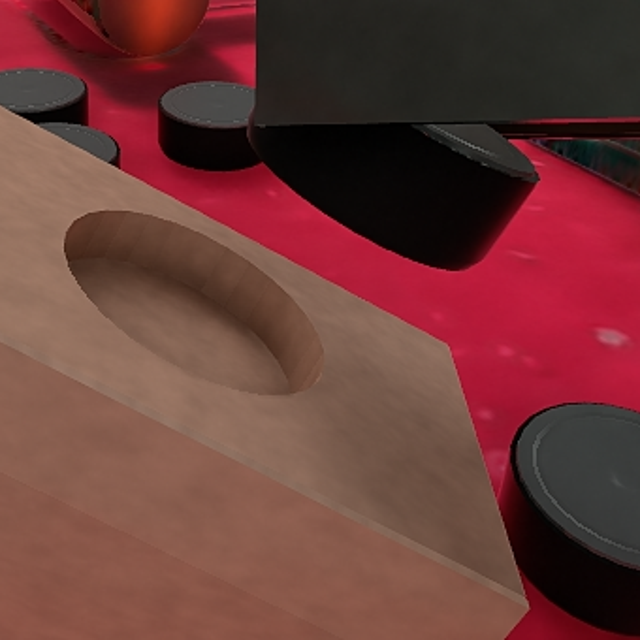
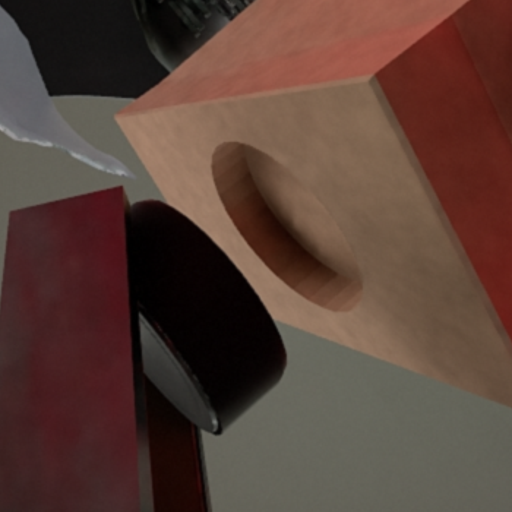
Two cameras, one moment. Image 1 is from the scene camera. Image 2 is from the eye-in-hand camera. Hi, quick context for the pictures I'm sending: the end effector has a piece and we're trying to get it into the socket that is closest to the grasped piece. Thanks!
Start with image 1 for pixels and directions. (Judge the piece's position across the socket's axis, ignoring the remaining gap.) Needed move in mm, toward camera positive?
7 mm

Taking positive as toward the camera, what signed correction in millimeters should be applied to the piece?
+7 mm

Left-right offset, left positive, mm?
-11 mm

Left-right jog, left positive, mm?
11 mm
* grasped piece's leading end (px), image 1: (360, 192)
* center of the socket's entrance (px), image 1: (199, 293)
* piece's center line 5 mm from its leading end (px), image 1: (380, 159)
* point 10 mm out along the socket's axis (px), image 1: (236, 230)
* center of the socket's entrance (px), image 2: (281, 228)
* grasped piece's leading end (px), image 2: (210, 286)
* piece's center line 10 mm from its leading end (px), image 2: (160, 327)
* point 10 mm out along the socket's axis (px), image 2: (240, 262)
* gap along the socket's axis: 21 mm
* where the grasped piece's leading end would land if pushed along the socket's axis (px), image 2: (305, 208)
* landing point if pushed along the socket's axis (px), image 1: (281, 317)
